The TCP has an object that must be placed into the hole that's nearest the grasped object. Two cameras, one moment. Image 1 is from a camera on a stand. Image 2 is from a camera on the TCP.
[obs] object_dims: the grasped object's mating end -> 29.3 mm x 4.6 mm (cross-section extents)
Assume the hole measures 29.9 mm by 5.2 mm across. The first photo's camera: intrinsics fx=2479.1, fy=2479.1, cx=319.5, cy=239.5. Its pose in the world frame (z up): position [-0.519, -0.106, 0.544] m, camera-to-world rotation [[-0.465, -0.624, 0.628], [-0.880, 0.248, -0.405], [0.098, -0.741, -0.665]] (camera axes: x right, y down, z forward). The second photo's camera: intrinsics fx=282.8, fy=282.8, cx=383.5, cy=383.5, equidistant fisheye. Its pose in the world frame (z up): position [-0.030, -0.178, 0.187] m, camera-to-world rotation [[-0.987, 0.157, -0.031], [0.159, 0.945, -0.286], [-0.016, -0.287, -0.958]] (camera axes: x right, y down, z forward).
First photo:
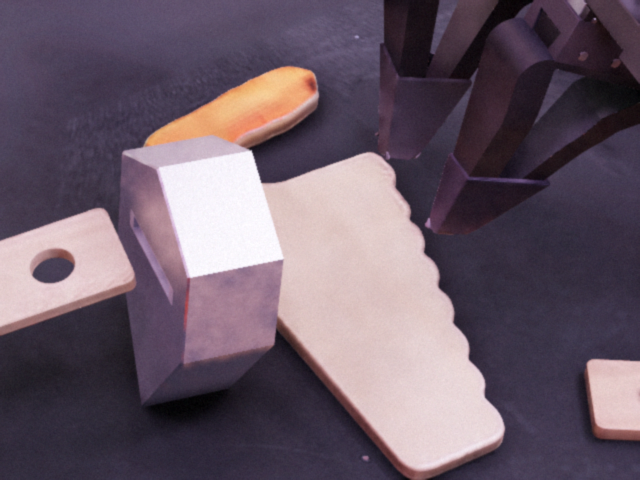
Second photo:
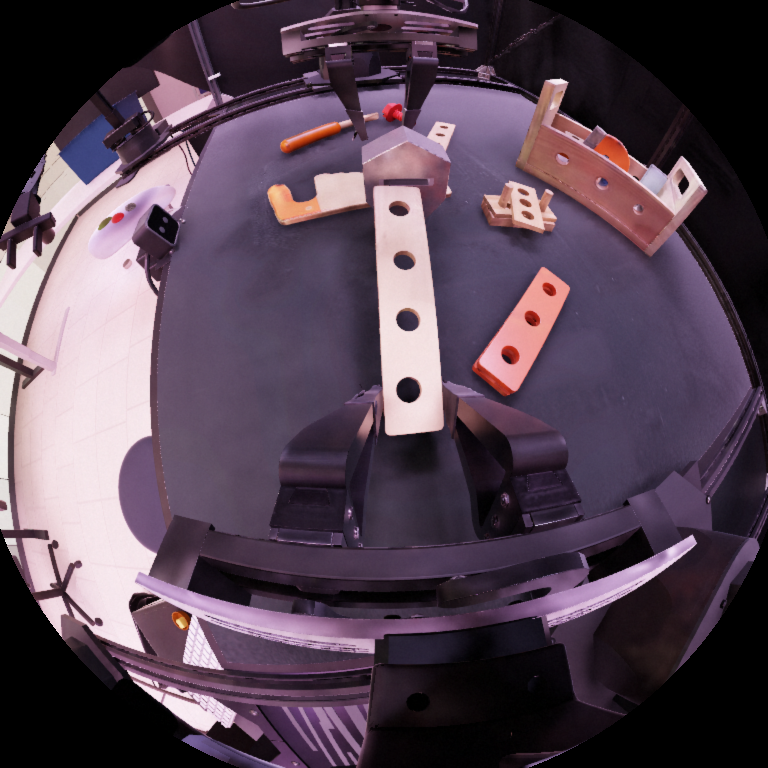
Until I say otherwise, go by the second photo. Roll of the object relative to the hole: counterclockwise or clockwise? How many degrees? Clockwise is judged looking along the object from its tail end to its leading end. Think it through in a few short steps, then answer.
Across its leading end, its midline runs from (373, 187) to (418, 189)
Matched to the hole, that would run from (373, 189) to (418, 187)
So it's rolled about 5° clockwise
Answer: clockwise, 5 deg

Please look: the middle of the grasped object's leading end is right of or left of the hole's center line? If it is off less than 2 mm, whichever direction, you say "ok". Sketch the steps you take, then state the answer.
Leading end at (396, 188), hole at (406, 181)
Gap along the axis ≈ 6.0 mm
Pushed straight in, it lands at (395, 183)
Its miss has a component of 11.3 px left
Scale that way ≈ 1.54 px/mm
Offset = 11.3 / 1.54 = 7.3 mm
Answer: left

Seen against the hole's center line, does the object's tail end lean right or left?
left

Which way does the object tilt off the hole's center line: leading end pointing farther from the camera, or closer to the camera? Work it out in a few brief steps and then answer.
Leading end at (396, 188)
50 mm back along its center line: (402, 250)
If it were straight, that would be at (404, 238)
The difference has a component of 12.5 px farther from the camera
At about 1.25 px/mm, that's 12.5 / 1.25 = 10.0 mm
Its tail end leans asin(10.0 / 50) = 12° that way, so its leading end points closer to the camera
Answer: closer
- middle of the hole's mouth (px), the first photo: (151, 256)
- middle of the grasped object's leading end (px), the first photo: (121, 246)
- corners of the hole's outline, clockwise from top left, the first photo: (134, 215), (169, 284), (168, 298), (133, 229)
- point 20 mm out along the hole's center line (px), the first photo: (82, 270)
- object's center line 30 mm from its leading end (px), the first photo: (19, 281)
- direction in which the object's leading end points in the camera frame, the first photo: [0.93, -0.32, 0.19]
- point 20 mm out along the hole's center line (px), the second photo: (410, 198)
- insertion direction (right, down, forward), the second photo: [-0.06, -0.96, 0.29]
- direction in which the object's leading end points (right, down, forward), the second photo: [-0.05, -1.00, 0.08]
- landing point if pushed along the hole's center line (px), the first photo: (142, 242)
